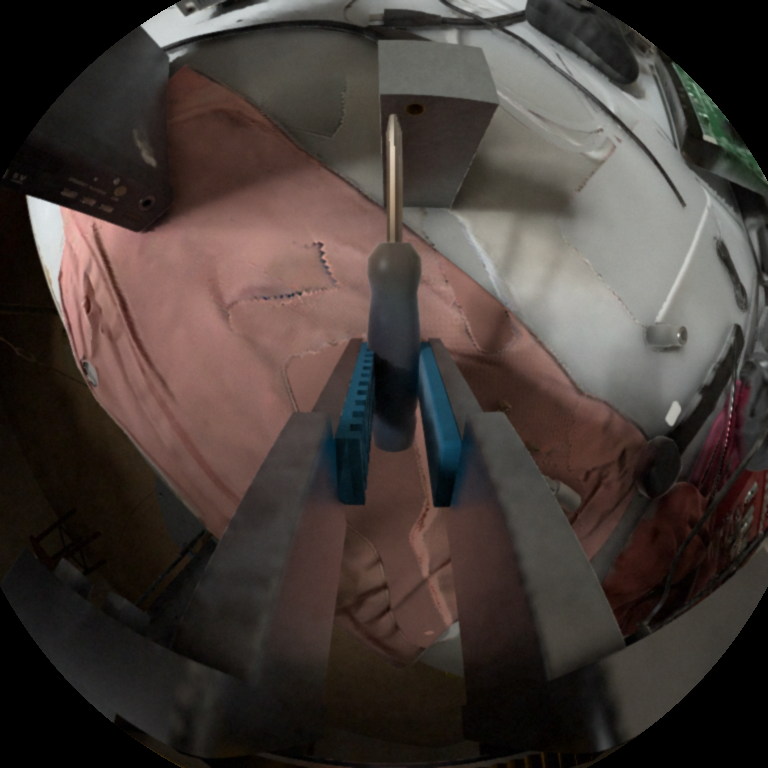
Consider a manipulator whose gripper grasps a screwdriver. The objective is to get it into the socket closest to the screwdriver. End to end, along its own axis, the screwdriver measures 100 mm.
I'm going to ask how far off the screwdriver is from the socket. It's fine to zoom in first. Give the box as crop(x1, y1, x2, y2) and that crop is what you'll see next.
crop(320, 70, 460, 210)
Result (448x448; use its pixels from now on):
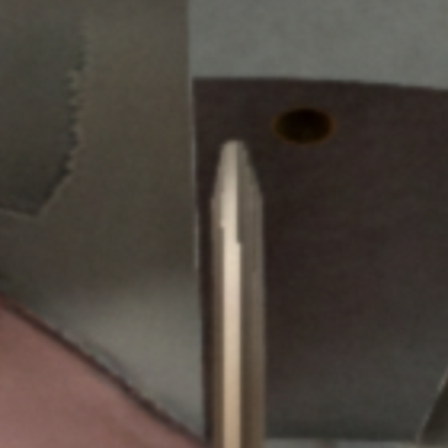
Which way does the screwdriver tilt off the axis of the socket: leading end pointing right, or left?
Right
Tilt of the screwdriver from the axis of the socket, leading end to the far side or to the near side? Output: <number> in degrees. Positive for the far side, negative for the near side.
-20
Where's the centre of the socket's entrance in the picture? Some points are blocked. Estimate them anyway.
(304, 126)
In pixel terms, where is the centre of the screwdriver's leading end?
(235, 141)
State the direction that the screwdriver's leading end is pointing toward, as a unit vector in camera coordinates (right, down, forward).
[-0.01, -0.88, -0.47]
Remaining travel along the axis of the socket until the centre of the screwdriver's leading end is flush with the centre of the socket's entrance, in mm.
1.8 mm
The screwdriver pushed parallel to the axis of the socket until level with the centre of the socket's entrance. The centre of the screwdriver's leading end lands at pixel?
(234, 126)
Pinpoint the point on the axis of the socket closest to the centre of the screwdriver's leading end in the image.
(305, 140)
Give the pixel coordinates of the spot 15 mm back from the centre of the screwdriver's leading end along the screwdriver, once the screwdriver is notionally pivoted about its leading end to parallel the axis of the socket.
(241, 275)
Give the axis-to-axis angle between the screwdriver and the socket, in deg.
20
